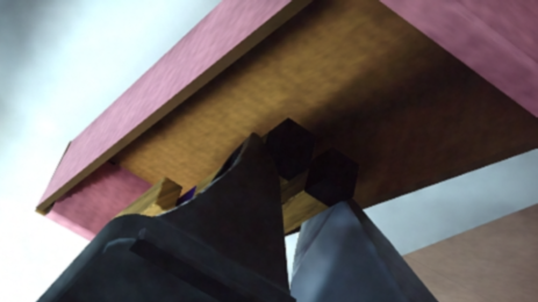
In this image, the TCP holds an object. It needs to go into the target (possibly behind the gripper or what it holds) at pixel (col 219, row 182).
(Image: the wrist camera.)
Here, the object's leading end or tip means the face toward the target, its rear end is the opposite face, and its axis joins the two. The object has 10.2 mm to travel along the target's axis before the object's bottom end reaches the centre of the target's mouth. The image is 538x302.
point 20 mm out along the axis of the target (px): (194, 247)
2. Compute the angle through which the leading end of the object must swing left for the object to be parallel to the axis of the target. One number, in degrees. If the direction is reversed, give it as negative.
-3
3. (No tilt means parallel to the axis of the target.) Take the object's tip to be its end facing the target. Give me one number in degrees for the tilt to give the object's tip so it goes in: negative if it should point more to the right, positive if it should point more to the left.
-3°
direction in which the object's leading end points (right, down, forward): [0.29, -0.80, 0.53]
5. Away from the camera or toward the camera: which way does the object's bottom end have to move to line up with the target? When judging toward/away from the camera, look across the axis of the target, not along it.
toward
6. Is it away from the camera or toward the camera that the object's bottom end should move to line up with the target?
toward
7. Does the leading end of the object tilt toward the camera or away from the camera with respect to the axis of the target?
away
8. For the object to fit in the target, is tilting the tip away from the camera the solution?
No
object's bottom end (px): (206, 218)
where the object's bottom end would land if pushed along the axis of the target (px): (219, 186)
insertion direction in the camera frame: [0.35, -0.85, 0.40]
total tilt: 9°
